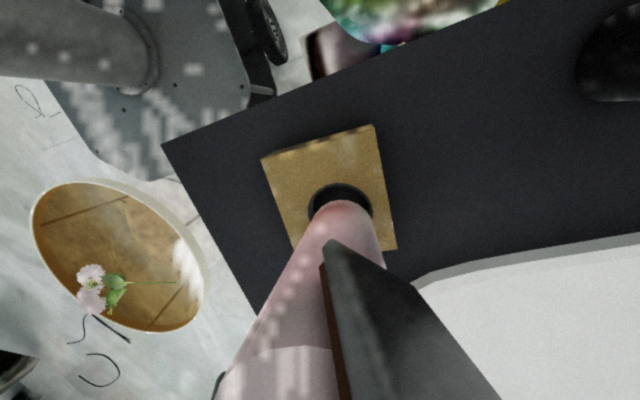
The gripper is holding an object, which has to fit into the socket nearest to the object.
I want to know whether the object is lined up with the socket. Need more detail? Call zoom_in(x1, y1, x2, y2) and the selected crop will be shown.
zoom_in(170, 30, 540, 400)
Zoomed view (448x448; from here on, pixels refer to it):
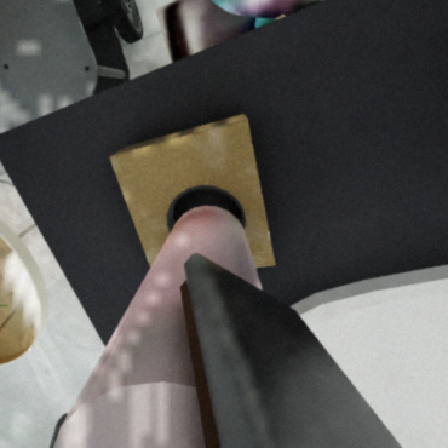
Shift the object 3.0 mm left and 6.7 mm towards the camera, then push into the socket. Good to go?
No. Swing the object's rear end 11 deg away from the camera, pivoting on its leading end. Then make that move, and push it straight in.
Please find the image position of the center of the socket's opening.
[205, 222]
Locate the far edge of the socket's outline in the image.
[201, 253]
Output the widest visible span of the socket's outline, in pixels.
73 px
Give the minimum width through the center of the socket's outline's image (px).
65 px
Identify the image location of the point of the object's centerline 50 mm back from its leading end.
[202, 287]
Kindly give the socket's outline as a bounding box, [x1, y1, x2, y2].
[169, 188, 242, 254]
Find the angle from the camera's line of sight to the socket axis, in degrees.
26 deg
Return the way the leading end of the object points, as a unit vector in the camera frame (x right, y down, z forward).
[0.13, -0.20, 0.97]
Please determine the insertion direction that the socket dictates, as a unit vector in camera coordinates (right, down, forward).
[0.15, -0.38, 0.91]
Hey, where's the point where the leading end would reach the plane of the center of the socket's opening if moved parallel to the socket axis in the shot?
[209, 233]
